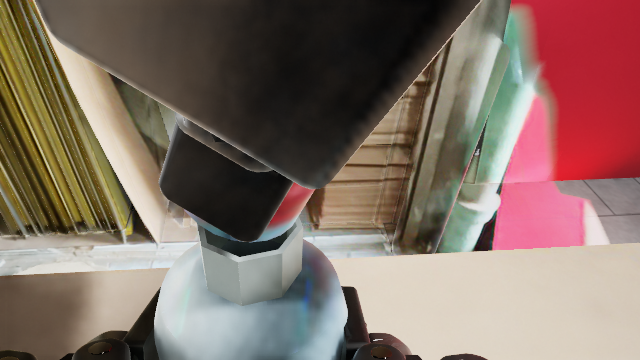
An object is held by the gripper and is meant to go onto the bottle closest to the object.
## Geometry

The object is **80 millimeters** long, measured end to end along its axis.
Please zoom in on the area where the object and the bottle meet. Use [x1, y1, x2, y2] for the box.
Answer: [120, 110, 340, 330]
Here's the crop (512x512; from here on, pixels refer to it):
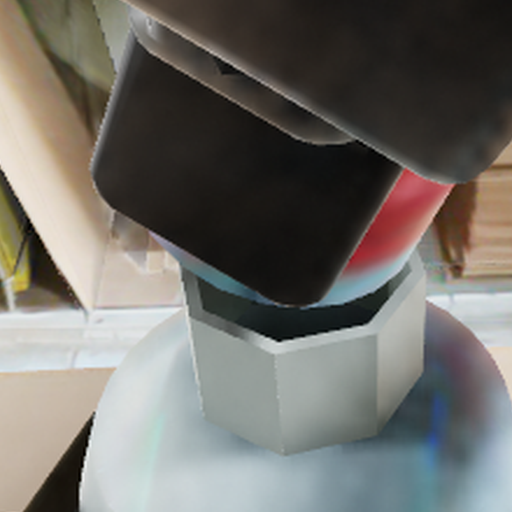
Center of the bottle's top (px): (300, 259)
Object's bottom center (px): (281, 180)
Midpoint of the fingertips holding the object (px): (289, 118)
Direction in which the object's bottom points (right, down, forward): [-0.41, 0.64, 0.65]
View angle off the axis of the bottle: 47 degrees
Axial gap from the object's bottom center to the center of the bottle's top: 7.8 mm
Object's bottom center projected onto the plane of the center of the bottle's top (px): (285, 238)
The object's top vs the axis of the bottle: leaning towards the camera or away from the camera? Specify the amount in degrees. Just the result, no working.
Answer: Towards, 12 degrees
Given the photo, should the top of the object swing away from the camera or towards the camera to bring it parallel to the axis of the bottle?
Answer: Away
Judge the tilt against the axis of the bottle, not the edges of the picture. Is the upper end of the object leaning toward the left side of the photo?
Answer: No
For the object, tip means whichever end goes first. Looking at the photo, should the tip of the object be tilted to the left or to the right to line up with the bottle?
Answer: To the right.
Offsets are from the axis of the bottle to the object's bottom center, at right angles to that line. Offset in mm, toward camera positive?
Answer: -3.5 mm
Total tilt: 23 degrees
